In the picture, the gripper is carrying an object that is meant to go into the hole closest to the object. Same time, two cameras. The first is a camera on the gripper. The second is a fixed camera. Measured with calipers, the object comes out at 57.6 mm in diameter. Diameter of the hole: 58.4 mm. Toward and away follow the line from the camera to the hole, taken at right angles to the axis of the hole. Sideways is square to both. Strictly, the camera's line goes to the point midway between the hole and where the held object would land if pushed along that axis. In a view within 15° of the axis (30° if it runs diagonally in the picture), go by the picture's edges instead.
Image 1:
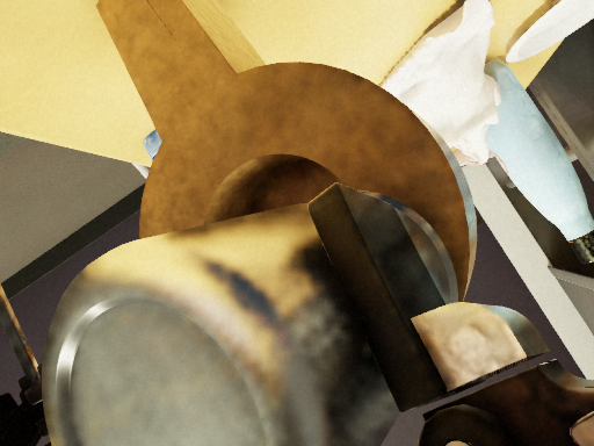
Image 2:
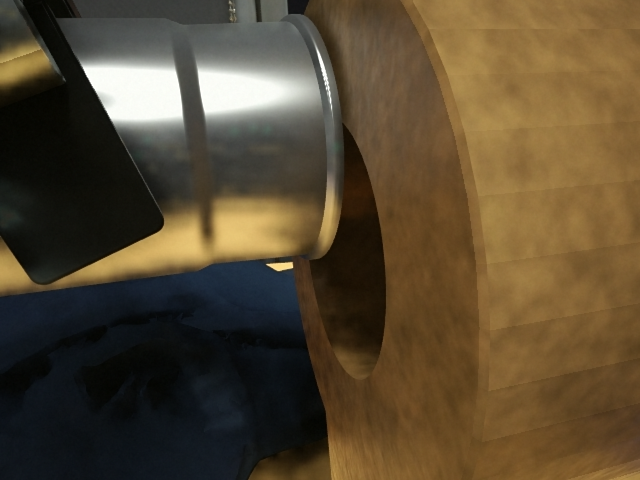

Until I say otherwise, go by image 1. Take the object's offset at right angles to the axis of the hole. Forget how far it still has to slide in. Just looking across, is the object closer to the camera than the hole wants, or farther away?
closer
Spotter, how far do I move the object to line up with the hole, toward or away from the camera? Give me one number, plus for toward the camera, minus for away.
-18.6 mm
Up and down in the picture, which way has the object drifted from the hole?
Down
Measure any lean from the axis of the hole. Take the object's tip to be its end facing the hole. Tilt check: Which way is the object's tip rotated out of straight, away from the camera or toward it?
The tip is rotated 4° toward the camera.
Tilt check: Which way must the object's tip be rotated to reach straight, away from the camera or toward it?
The tip must be rotated 4° away from the camera.
